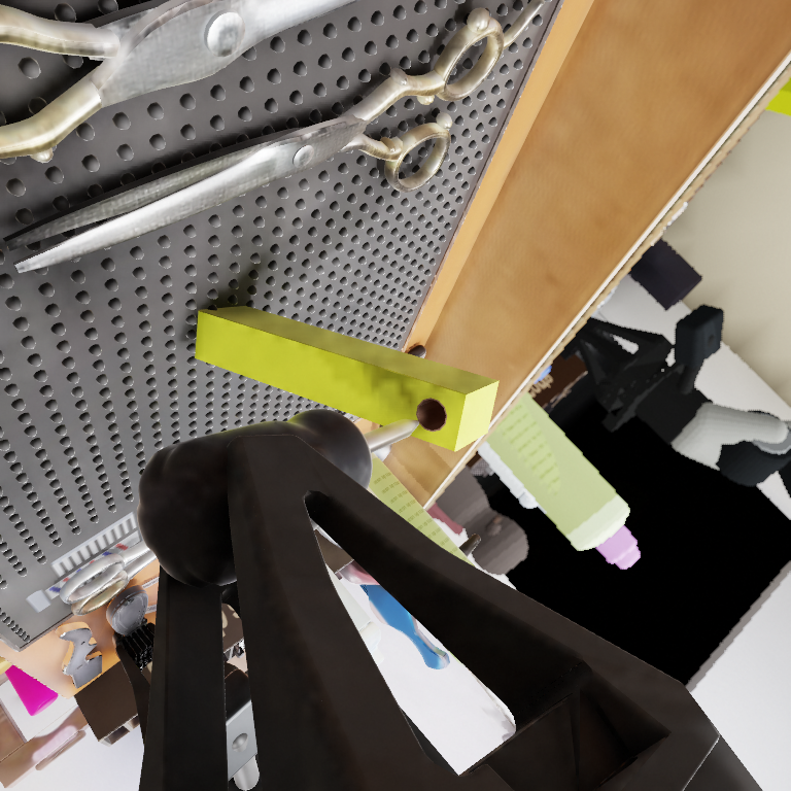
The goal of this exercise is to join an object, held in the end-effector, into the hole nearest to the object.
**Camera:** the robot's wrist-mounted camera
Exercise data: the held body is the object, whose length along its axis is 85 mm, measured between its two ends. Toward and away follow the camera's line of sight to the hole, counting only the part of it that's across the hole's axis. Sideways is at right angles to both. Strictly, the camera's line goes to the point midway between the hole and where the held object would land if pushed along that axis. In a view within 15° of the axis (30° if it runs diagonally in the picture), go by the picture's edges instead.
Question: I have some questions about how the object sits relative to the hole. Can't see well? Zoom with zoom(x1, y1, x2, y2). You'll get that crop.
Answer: zoom(340, 360, 470, 490)
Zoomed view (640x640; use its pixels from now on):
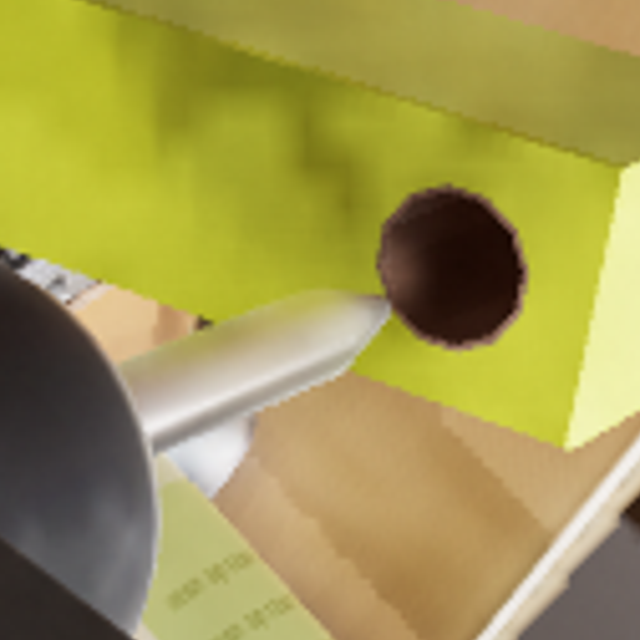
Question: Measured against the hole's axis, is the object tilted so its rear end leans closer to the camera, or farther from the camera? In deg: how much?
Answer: Closer, 1°
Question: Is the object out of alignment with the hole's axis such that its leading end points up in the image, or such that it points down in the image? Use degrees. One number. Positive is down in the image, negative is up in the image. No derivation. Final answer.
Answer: 1
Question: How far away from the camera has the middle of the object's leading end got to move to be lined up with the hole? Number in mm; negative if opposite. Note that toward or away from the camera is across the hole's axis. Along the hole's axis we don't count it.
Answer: -4.1
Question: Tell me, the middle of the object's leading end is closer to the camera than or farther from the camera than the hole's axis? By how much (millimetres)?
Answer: Farther, 4.1 mm
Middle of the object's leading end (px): (381, 307)
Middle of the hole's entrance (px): (451, 268)
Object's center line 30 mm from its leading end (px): (82, 431)
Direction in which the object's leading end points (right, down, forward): [0.49, -0.16, 0.86]
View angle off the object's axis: 30°
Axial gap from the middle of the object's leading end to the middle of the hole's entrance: 1.7 mm
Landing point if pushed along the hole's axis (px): (395, 300)
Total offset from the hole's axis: 4.1 mm
